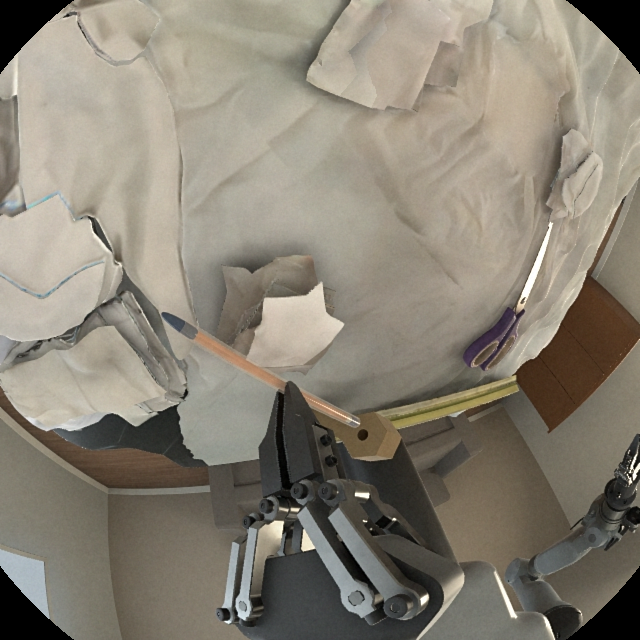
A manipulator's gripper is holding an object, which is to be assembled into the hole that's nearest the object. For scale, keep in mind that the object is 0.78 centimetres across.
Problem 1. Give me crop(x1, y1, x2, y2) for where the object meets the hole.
crop(300, 360, 400, 460)
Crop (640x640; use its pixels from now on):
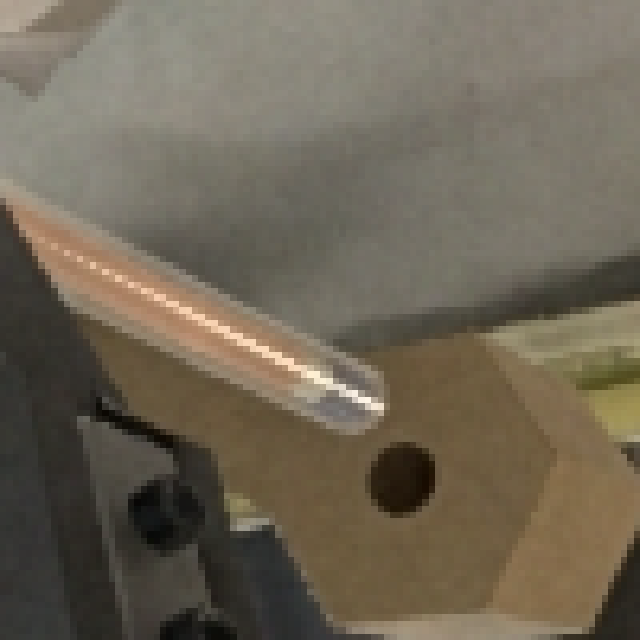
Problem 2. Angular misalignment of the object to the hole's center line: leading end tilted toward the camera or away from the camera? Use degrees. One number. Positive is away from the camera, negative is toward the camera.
-8
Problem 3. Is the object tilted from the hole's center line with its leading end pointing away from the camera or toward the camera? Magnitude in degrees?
toward, 8°
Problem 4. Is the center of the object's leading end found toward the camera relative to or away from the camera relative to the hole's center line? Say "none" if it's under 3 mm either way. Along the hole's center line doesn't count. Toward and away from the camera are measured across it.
toward
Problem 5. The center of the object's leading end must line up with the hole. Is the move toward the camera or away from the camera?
away
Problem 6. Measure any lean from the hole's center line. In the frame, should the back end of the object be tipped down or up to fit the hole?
down
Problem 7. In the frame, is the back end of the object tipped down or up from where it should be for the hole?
up
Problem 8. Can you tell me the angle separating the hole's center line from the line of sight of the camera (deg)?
28°
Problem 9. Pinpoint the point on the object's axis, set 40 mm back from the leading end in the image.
(120, 285)
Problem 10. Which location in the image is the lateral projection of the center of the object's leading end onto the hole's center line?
(269, 433)
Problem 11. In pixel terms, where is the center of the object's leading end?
(361, 402)
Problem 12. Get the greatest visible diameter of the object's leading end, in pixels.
71 px
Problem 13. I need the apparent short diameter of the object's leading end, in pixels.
55 px
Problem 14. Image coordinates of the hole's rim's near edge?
(434, 491)
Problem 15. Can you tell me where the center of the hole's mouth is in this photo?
(401, 479)
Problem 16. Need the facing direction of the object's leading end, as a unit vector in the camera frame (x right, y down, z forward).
[0.65, 0.52, 0.55]
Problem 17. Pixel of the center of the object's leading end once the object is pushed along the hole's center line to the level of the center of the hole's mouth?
(484, 452)
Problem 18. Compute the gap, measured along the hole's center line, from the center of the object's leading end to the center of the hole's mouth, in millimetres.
33 mm
